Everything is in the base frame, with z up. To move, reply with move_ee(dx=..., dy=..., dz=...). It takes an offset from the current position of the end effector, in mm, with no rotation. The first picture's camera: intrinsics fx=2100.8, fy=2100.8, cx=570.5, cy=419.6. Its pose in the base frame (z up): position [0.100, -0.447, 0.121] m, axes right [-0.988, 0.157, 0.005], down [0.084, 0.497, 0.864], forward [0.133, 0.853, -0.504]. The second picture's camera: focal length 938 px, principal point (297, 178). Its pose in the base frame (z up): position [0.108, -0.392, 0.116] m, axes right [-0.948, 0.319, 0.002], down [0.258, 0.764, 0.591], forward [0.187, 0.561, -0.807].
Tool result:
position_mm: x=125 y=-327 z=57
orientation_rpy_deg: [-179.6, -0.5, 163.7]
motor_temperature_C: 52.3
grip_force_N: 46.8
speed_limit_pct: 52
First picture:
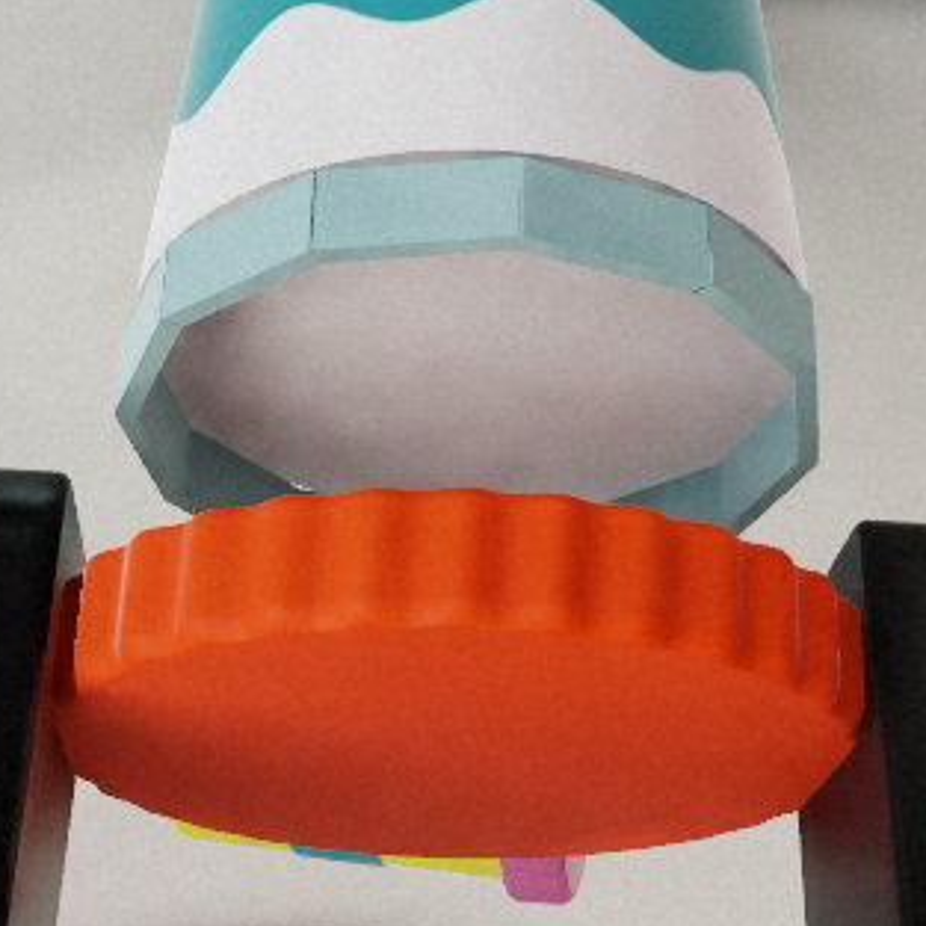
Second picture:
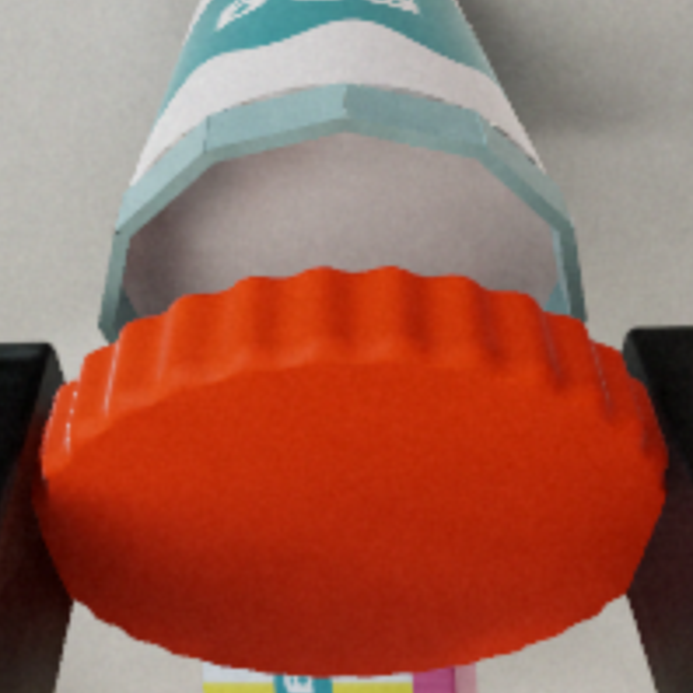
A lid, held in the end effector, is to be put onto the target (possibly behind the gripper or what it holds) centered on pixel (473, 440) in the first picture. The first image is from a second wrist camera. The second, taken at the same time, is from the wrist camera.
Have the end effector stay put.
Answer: move_ee(dx=0, dy=0, dz=0)
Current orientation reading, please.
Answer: [-179.6, -0.5, 163.7]
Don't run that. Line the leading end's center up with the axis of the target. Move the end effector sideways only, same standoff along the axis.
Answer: move_ee(dx=-2, dy=-5, dz=0)
